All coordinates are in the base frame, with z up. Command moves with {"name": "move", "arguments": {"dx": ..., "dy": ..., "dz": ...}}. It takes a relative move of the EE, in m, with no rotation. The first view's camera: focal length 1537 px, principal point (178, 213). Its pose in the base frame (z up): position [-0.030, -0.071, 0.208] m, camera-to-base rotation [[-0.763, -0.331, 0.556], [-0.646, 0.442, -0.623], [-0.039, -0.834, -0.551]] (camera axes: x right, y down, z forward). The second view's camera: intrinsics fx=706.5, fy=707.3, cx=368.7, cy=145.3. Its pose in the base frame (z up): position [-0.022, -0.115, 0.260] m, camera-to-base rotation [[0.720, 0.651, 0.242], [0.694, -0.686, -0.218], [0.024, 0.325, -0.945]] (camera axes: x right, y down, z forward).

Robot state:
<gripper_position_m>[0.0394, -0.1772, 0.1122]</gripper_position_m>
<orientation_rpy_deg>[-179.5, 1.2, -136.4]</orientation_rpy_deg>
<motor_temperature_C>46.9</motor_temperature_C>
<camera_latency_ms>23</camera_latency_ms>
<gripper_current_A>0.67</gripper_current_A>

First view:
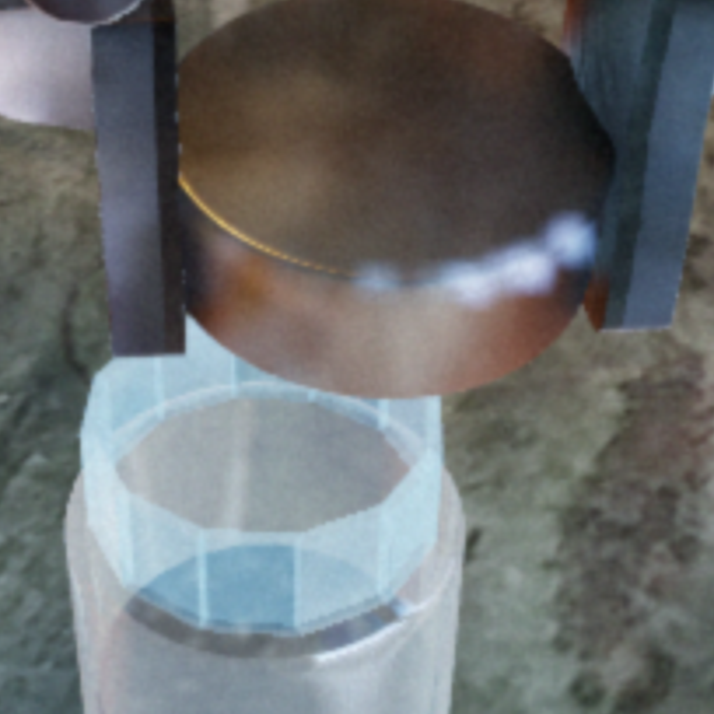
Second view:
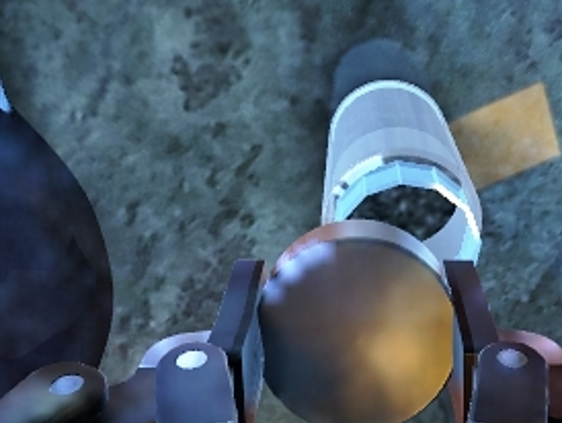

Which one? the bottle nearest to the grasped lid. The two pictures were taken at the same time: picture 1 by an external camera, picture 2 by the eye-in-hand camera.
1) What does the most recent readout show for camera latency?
23 ms

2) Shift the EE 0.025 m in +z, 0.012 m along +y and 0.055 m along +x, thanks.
{"name": "move", "arguments": {"dx": 0.0550, "dy": 0.0120, "dz": 0.0250}}

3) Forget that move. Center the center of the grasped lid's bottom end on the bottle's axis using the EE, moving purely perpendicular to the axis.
{"name": "move", "arguments": {"dx": 0.0037, "dy": 0.0134, "dz": 0.0000}}
